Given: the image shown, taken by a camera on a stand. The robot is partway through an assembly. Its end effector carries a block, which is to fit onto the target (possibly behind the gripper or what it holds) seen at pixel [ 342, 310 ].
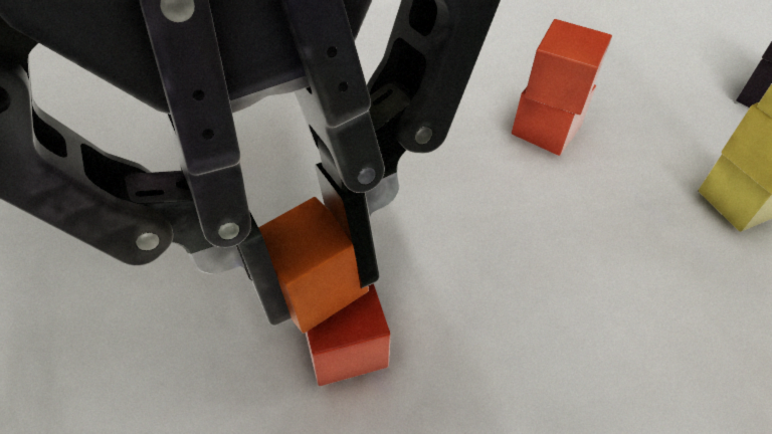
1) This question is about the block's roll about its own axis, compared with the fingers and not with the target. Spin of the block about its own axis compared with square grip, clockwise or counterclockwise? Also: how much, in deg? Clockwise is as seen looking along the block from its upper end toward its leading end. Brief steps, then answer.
Across its leading end, its midline runs from [282, 309] to [347, 268]
Square in the fingers, that would run from [279, 304] to [351, 273]
So it's rolled about 11° counterclockwise
Final answer: Counterclockwise, 11°

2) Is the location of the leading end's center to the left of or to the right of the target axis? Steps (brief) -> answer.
Leading end at [315, 288], target at [342, 310]
Gap along the axis ≈ 3.2 mm
Pushed straight on, it lands at [316, 293]
Its miss has a component of 23.8 px left
Scale that way ≈ 3.05 px/mm
Offset = 23.8 / 3.05 = 7.8 mm
Final answer: Left

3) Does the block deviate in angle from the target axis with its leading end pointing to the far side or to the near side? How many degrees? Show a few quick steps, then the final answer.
Leading end at [315, 288]
20 mm back along its center line: [305, 248]
If it were straight, that would be at [311, 253]
The difference has a component of 5.8 px to the far side
At about 2.69 px/mm, that's 5.8 / 2.69 = 2.2 mm
Its upper end leans asin(2.2 / 20) = 6° that way, so its leading end points to the near side
Final answer: Near side, 6°

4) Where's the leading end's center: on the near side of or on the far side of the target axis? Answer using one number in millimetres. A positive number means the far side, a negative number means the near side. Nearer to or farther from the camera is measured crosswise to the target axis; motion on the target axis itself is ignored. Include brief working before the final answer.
Leading end at [315, 288], target at [342, 310]
Gap along the axis ≈ 3.2 mm
Pushed straight on, it lands at [316, 293]
Its miss has a component of 19.7 px to the far side
Scale that way ≈ 2.64 px/mm
Offset = 19.7 / 2.64 = 7.5 mm
Final answer: 7.5

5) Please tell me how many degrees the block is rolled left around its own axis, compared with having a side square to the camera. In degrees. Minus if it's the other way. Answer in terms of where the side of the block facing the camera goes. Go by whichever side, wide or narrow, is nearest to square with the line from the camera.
-21

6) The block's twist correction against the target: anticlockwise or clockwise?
The twist correction is clockwise.

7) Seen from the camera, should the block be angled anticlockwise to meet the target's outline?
No

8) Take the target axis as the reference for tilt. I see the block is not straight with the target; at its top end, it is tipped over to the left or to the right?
It is tipped to the left.

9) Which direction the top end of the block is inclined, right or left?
It is inclined to the left.

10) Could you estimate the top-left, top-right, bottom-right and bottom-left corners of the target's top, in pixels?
[295, 286], [369, 268], [391, 334], [312, 355]

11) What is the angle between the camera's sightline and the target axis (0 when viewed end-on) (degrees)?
29°
